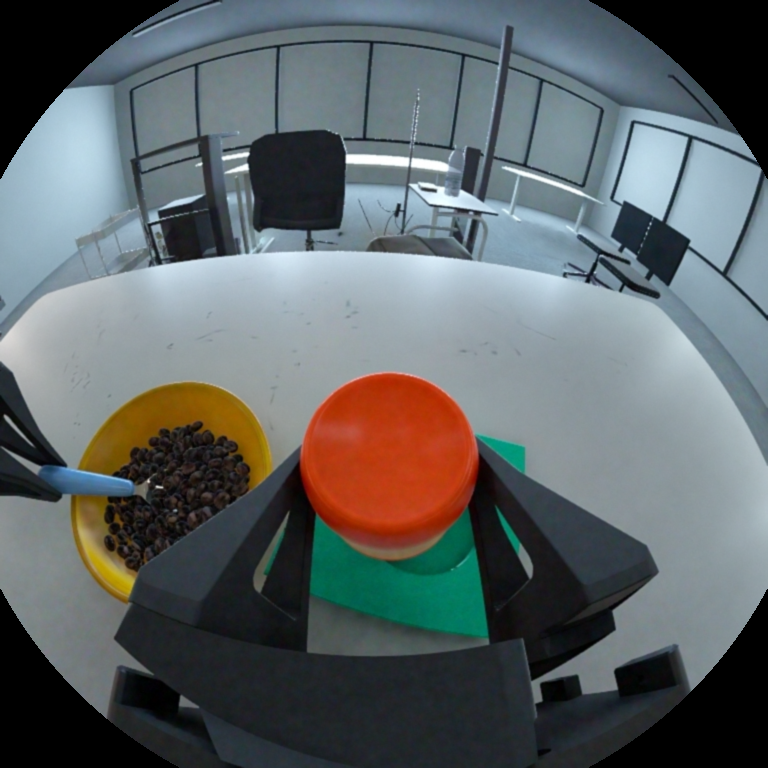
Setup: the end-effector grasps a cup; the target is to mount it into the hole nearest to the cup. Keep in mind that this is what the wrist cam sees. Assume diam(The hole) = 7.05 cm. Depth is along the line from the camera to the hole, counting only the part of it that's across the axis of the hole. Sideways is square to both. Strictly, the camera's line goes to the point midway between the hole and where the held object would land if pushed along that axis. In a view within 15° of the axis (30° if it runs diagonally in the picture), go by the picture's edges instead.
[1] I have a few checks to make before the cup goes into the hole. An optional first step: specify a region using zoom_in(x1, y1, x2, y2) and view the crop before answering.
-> zoom_in(140, 300, 500, 660)
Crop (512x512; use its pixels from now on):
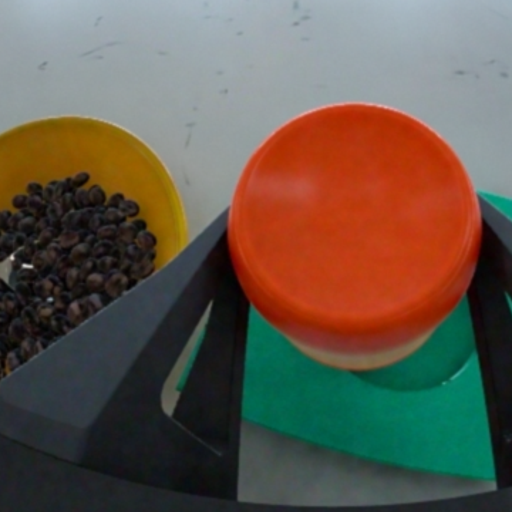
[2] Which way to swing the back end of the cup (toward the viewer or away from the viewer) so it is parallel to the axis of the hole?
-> away
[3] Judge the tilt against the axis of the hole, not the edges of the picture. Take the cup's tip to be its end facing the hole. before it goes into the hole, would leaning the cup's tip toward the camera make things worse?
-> no
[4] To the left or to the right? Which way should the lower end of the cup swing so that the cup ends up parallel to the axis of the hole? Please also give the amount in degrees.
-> 0.9 deg left
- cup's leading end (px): (357, 280)
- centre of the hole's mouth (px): (406, 306)
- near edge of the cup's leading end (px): (317, 361)
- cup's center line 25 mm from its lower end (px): (357, 267)
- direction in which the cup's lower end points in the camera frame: [0.03, 0.52, 0.85]
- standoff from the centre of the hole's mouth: 10.0 mm
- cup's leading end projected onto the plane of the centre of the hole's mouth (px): (355, 289)
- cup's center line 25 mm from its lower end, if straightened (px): (365, 254)
